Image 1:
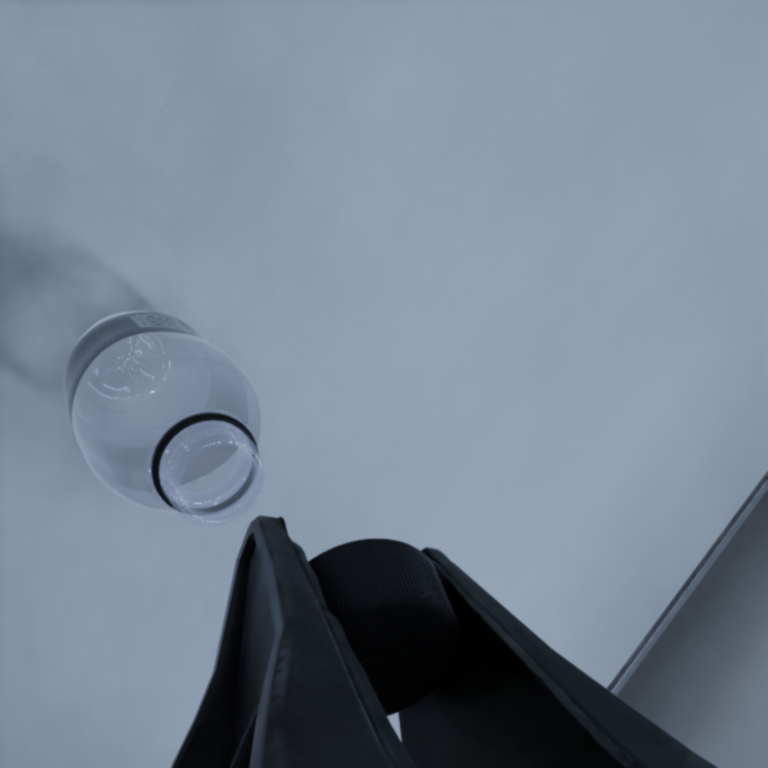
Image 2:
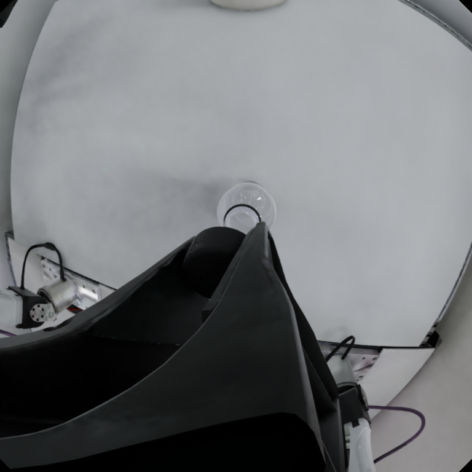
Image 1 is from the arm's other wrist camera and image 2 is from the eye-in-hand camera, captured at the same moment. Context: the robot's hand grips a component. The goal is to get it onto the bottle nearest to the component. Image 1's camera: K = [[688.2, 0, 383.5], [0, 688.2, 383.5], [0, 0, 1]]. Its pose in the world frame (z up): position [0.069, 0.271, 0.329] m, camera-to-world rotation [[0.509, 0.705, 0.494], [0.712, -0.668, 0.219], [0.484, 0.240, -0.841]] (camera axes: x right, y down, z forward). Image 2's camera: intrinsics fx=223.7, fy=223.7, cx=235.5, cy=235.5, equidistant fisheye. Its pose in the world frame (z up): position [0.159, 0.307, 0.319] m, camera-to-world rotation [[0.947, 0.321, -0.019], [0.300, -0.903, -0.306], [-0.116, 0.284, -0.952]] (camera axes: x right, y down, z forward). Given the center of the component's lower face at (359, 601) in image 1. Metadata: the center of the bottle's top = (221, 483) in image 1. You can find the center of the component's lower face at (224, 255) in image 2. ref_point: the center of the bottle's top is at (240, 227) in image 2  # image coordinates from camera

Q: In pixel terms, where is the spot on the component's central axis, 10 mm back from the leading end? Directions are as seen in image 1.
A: (372, 646)
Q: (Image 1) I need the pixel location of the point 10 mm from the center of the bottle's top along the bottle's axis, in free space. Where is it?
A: (232, 497)
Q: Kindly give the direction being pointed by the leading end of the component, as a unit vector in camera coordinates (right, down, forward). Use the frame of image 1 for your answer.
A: [-0.26, -0.48, 0.84]
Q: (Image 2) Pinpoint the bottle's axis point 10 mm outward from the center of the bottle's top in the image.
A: (239, 230)
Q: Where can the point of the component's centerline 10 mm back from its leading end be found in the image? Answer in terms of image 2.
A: (220, 272)
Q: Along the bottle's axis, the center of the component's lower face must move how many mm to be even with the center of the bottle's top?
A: 74 mm
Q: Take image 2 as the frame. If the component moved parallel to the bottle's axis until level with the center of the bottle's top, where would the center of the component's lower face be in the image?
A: (241, 218)
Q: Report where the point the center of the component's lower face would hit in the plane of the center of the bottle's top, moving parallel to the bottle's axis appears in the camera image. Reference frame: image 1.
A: (235, 463)
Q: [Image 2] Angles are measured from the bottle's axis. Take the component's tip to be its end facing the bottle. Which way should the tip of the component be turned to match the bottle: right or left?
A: Left
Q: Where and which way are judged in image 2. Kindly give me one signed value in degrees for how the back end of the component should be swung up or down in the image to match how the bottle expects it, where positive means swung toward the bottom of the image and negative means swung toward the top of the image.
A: -19.0°
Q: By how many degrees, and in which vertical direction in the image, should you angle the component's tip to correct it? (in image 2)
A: 19.0° down
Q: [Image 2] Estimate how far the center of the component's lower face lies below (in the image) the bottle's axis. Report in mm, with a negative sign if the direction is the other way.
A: -6
